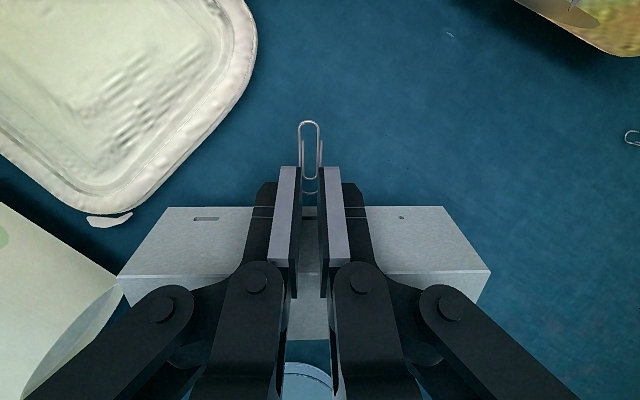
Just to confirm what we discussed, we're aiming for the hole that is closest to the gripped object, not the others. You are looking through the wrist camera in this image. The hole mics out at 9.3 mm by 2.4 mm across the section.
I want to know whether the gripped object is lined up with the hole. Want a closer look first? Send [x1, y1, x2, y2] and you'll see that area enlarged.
[240, 80, 400, 240]
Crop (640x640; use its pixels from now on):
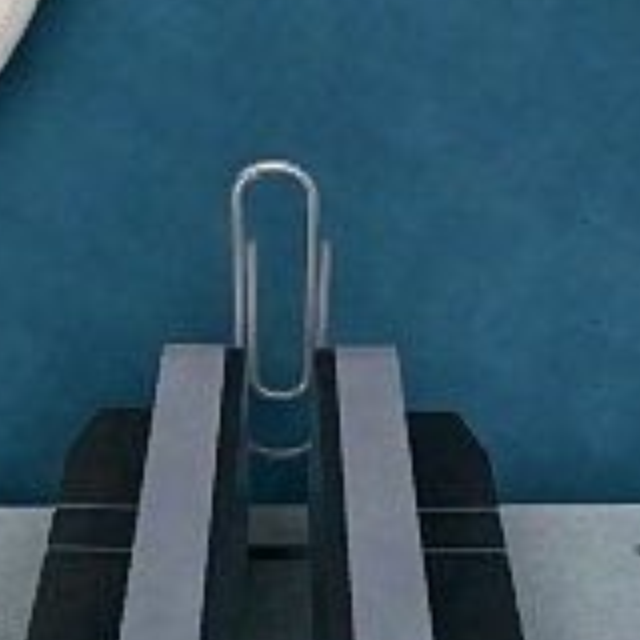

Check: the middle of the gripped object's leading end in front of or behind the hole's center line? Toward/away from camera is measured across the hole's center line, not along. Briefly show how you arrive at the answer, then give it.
Leading end at [279, 458], hole at [261, 553]
Gap along the axis ≈ 9.5 mm
Pushed straight in, it lands at [279, 543]
Its miss has a component of 10.0 px away from the viewer
Scale that way ≈ 6.18 px/mm
Offset = 10.0 / 6.18 = 1.6 mm
=> Behind

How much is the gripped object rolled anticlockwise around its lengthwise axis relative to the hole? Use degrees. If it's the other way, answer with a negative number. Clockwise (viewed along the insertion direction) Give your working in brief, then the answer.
Across its leading end, its midline runs from [245, 457] to [313, 458]
Matched to the hole, that would run from [245, 458] to [313, 458]
So it's rolled about 1° clockwise
=> -1

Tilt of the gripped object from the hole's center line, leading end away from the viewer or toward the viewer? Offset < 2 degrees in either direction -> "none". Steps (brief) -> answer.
Leading end at [279, 458]
20 mm back along its center line: [281, 262]
If it were straight, that would be at [280, 248]
The difference has a component of 11.8 px toward the viewer
At about 4.57 px/mm, that's 11.8 / 4.57 = 2.6 mm
Its tail end leans asin(2.6 / 20) = 7° that way, so its leading end points away from the viewer
=> Away

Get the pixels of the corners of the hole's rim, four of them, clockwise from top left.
[212, 545], [310, 545], [311, 560], [211, 561]

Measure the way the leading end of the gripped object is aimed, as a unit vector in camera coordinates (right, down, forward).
[-0.03, 0.77, 0.64]
